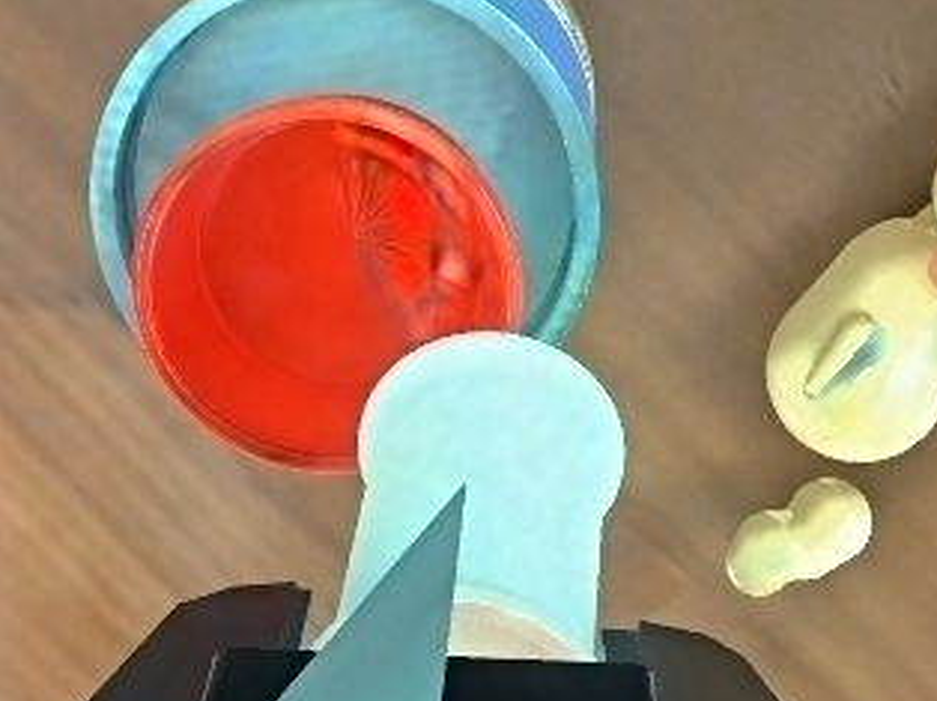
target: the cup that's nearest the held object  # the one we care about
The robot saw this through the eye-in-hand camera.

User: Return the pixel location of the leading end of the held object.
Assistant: [492, 445]
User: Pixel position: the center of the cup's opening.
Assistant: [326, 294]
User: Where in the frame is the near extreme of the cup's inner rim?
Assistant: [369, 126]
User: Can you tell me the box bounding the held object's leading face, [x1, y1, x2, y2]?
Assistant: [361, 329, 624, 555]
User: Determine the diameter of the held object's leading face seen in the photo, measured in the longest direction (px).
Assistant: 265 px
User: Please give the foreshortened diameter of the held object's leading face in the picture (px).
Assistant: 223 px
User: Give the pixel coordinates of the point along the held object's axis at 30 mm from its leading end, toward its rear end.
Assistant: [469, 606]
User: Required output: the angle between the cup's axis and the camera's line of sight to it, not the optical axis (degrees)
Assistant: 18°
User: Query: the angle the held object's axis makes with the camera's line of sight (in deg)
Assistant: 32°
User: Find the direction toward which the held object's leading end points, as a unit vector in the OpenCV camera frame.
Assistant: [0.02, -0.48, 0.87]
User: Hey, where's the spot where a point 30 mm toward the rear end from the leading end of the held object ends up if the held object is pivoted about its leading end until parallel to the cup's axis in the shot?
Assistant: [477, 557]
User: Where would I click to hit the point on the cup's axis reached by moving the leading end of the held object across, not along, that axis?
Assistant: [297, 362]
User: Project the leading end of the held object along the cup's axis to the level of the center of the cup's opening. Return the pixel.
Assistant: [502, 370]
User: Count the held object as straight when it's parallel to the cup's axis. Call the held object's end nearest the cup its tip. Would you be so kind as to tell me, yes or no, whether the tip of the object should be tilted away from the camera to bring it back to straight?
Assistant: Yes
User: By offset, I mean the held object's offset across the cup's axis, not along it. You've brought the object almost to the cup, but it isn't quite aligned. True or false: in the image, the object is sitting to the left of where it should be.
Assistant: False
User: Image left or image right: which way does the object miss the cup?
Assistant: Image right
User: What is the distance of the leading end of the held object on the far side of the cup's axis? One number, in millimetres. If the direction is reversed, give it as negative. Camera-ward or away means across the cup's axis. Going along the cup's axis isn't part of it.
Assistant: 3.5
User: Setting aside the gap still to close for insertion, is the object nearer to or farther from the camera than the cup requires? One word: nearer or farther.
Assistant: farther
